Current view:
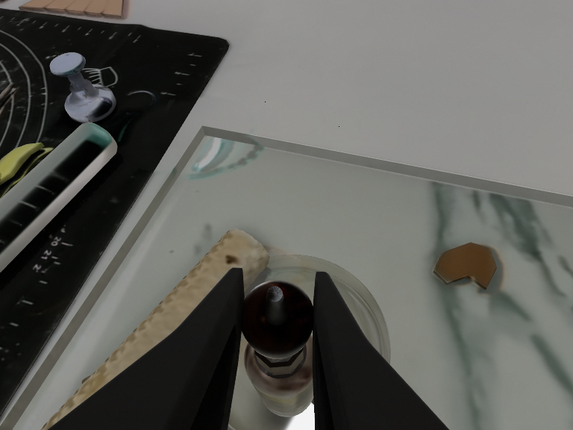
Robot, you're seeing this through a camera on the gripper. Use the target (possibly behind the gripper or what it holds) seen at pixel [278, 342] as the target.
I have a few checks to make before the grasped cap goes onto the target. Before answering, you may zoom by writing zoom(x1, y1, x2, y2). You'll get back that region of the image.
zoom(160, 210, 360, 410)
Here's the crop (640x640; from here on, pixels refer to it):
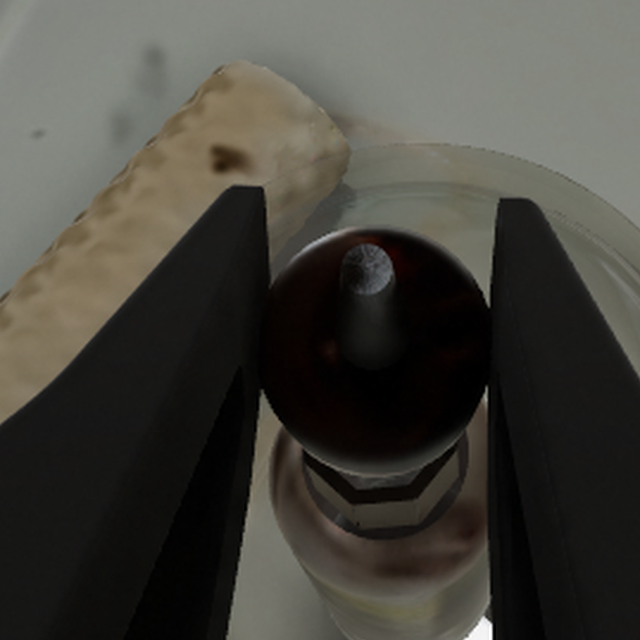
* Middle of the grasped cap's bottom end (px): (377, 365)
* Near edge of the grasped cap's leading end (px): (400, 476)
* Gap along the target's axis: 5.0 mm
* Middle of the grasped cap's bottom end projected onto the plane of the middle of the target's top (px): (380, 381)

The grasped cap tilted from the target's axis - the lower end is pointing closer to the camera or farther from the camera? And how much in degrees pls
Farther, 10.5 deg

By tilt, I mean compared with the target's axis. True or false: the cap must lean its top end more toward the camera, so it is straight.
False

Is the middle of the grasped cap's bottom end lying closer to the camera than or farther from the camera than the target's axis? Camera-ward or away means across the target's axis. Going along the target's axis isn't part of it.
Farther

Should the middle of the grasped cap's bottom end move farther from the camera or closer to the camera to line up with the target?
Closer

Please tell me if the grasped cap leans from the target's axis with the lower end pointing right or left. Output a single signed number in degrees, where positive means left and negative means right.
0.5
